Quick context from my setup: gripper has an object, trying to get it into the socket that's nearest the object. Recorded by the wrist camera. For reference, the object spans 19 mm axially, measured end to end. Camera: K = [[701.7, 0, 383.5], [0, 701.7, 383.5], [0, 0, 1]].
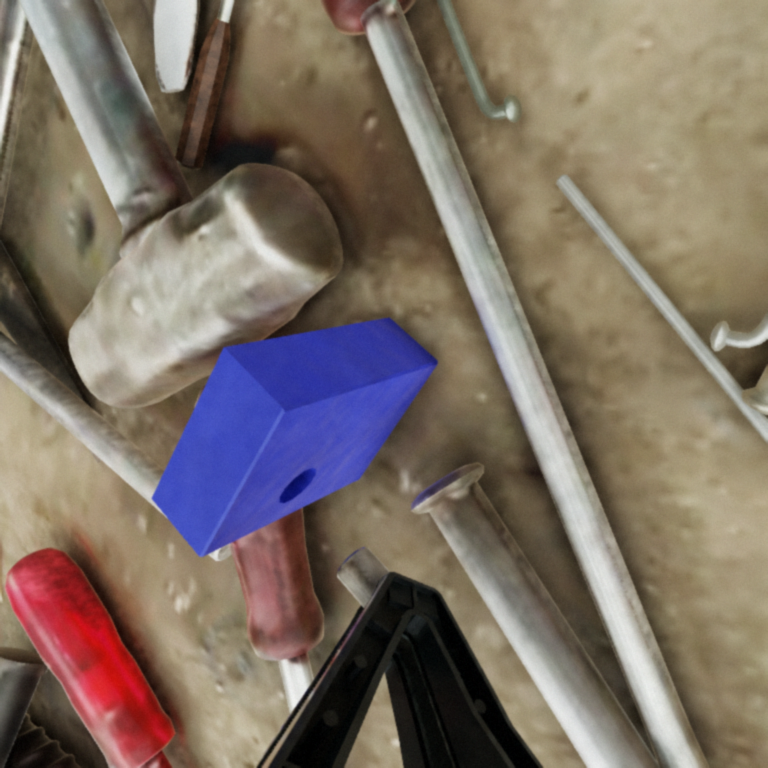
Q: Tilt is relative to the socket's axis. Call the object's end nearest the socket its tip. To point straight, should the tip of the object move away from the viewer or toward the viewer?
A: toward
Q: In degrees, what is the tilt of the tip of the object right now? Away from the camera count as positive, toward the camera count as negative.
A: +4°
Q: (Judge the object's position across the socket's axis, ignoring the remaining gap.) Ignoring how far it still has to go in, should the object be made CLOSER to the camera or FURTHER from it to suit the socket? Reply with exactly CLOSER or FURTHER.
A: CLOSER
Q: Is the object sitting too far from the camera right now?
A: Yes
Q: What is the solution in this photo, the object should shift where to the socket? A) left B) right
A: B
